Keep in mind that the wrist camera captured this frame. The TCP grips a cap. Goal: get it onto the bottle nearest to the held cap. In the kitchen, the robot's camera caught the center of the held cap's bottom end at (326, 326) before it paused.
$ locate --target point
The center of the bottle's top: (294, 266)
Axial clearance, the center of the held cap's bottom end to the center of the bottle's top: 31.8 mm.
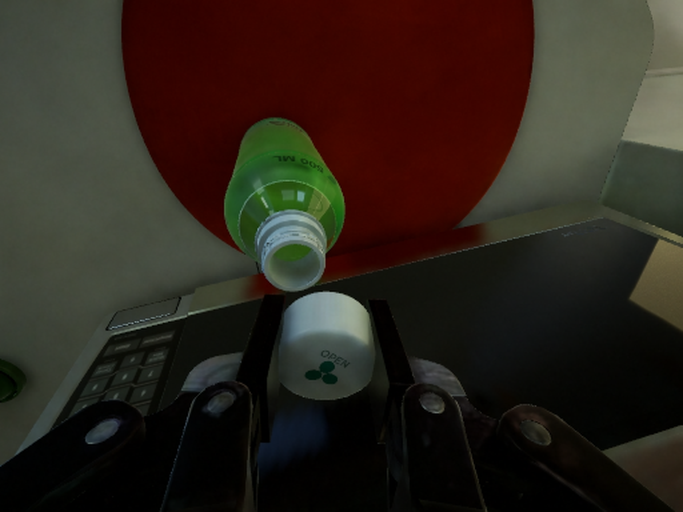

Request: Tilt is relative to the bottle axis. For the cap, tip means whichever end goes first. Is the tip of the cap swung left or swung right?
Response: It's swung right.

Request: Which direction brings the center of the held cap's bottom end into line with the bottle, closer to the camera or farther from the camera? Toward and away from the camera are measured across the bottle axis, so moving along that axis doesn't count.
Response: Closer

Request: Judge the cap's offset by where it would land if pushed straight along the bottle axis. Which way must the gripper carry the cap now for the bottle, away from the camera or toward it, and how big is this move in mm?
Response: Toward the camera, 5 mm.

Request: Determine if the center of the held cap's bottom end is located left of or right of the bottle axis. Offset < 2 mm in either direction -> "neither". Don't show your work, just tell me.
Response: Right

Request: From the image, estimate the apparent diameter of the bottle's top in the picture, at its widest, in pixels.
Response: 62

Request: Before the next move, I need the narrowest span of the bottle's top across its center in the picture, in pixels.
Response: 52

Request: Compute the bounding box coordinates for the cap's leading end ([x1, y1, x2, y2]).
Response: [280, 289, 371, 358]

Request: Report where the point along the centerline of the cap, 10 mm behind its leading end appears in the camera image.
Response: (325, 349)

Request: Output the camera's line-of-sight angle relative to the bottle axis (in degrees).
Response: 32

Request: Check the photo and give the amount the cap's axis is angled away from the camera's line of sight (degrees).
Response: 42

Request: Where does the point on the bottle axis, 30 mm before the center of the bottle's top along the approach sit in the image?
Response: (302, 315)

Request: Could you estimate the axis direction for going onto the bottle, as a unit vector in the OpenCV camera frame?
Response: [-0.20, -0.50, 0.84]

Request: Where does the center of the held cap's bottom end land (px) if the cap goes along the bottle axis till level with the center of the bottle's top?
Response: (313, 274)
